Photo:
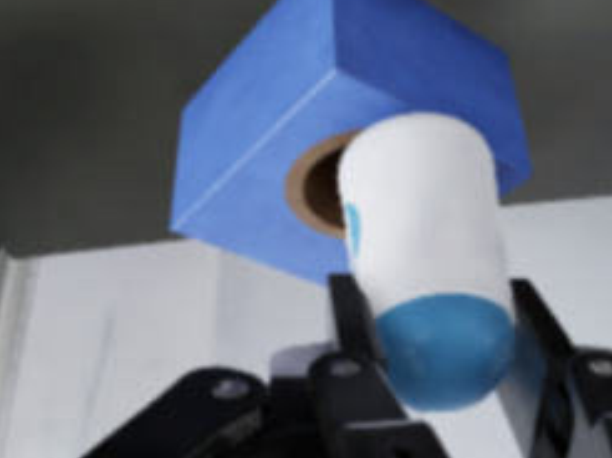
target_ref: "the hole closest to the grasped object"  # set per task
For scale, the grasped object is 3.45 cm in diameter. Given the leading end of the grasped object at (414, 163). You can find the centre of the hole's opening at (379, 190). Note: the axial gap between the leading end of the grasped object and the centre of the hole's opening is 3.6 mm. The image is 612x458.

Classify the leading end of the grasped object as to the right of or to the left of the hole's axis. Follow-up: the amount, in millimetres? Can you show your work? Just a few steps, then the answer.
Leading end at (414, 163), hole at (379, 190)
Gap along the axis ≈ 3.6 mm
Pushed straight in, it lands at (413, 151)
Its miss has a component of 36.9 px to the right
Scale that way ≈ 4.31 px/mm
Offset = 36.9 / 4.31 = 8.6 mm
So: 8.6 mm right
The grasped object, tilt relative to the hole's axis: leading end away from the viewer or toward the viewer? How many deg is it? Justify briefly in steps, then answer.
Leading end at (414, 163)
50 mm back along its center line: (441, 356)
If it were straight, that would be at (432, 369)
The difference has a component of 11.3 px toward the viewer
At about 2.27 px/mm, that's 11.3 / 2.27 = 5.0 mm
Its back end leans asin(5.0 / 50) = 6° that way, so its leading end points away from the viewer
So: 6° away
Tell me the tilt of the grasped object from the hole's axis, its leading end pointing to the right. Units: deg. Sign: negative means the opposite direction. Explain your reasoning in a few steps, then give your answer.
Leading end at (414, 163)
50 mm back along its center line: (441, 356)
If it were straight, that would be at (432, 369)
The difference has a component of 8.8 px to the right
At about 5.29 px/mm, that's 8.8 / 5.29 = 1.7 mm
Its back end leans asin(1.7 / 50) = 2° that way, so its leading end points to the left
So: -2
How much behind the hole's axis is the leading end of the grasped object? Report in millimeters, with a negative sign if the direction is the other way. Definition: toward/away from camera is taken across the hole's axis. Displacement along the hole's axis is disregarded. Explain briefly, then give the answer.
Leading end at (414, 163), hole at (379, 190)
Gap along the axis ≈ 3.6 mm
Pushed straight in, it lands at (413, 151)
Its miss has a component of 35.7 px toward the viewer
Scale that way ≈ 2.69 px/mm
Offset = 35.7 / 2.69 = 13.3 mm
So: -13.3
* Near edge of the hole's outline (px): (373, 140)
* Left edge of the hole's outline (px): (303, 196)
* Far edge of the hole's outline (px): (384, 233)
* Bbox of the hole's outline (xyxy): [302, 139, 456, 233]
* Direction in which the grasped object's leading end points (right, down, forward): [0.02, -0.80, 0.61]
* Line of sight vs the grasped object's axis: 46°
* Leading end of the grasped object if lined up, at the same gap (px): (380, 202)
